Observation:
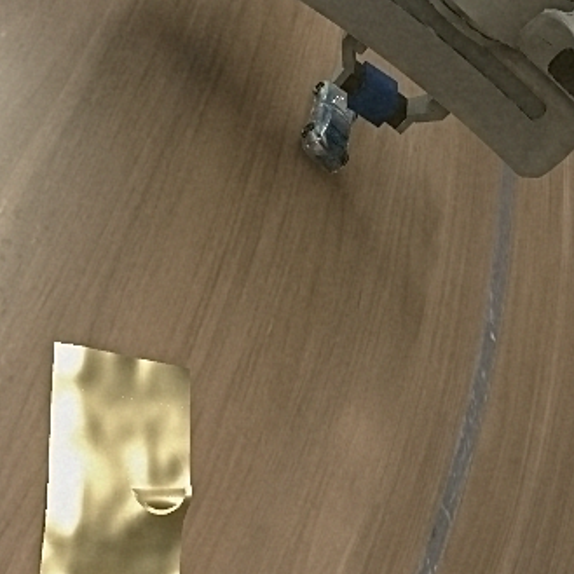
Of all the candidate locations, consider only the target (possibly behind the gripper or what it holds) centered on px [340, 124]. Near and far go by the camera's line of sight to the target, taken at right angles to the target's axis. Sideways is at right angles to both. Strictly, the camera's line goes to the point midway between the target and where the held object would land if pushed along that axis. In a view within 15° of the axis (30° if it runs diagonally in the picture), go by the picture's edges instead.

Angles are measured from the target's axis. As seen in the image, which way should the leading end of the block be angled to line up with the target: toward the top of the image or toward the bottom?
top
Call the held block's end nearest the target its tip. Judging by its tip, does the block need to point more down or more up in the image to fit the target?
up
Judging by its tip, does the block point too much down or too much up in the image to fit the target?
down
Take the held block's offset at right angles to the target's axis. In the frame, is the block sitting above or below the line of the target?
Above
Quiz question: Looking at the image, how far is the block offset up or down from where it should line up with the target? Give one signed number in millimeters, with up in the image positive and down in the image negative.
+2.6 mm
